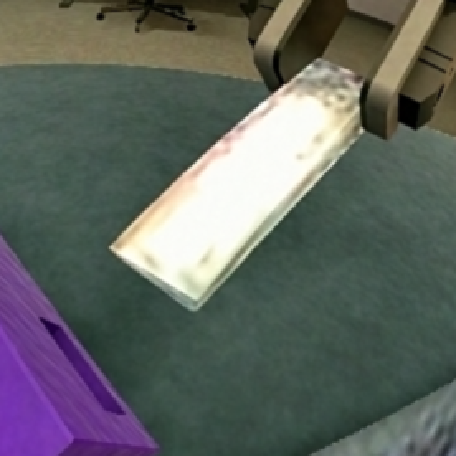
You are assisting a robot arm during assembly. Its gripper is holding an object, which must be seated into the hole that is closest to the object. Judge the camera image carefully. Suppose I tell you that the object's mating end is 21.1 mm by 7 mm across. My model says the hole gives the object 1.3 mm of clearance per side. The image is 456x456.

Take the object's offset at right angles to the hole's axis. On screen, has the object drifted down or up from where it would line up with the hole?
Up

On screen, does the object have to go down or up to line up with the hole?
Down

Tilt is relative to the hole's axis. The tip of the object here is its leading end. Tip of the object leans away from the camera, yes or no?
No

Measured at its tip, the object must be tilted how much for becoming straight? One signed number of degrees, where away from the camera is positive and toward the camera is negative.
+18.2°

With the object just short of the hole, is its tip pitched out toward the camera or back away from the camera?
Out toward the camera

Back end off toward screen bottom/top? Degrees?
Toward screen top, 5.3°
